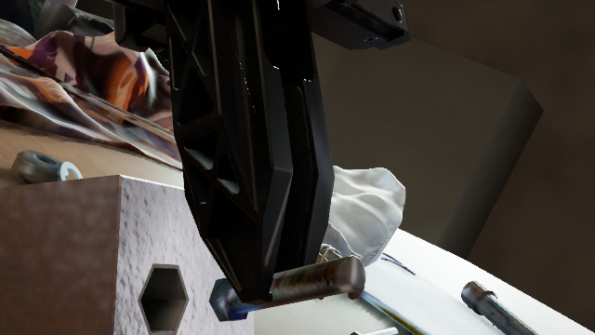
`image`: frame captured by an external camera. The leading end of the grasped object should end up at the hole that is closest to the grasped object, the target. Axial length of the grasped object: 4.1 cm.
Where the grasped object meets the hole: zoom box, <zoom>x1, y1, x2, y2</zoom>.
<zoom>80, 15, 400, 335</zoom>
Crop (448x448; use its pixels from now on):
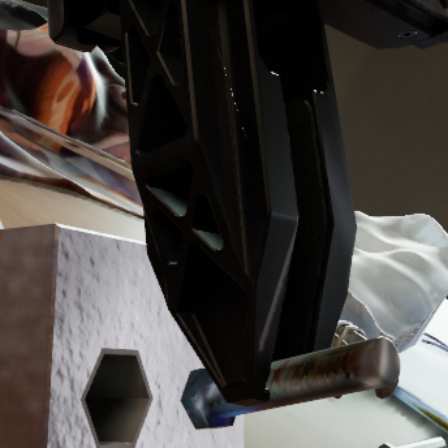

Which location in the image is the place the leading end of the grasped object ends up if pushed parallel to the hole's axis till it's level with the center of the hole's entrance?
[148, 399]

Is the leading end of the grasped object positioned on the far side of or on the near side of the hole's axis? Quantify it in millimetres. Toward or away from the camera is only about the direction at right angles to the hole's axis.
Far side, 8.3 mm

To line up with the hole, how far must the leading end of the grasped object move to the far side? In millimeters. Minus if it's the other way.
-8.3

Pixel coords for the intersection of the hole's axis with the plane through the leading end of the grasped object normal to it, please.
[174, 399]

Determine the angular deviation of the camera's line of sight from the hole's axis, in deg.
49 degrees

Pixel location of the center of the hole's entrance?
[118, 398]

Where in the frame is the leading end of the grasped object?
[203, 400]

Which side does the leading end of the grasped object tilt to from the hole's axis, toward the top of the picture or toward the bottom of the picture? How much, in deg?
Down, 9 degrees

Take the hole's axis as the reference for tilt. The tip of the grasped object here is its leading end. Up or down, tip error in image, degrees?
Down 9°

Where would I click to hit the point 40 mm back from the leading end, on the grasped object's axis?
[383, 360]

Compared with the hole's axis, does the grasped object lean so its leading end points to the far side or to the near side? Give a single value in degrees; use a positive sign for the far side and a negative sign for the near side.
11
